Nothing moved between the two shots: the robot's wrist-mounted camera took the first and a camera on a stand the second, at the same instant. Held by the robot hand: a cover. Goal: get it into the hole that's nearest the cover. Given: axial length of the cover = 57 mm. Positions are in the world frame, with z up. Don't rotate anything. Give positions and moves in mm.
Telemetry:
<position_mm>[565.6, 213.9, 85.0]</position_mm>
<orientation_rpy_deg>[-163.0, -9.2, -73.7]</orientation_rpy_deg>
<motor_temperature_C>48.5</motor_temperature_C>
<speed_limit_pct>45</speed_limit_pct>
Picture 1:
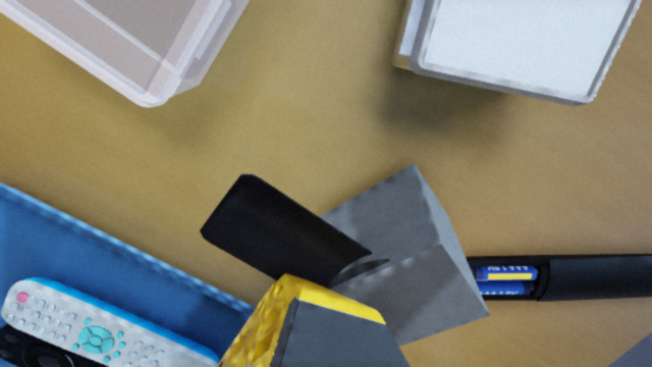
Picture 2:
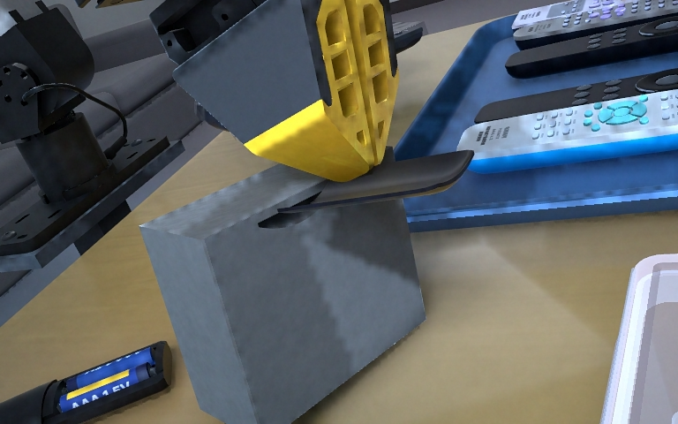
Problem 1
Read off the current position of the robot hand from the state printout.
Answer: [565.6, 213.9, 85.0]
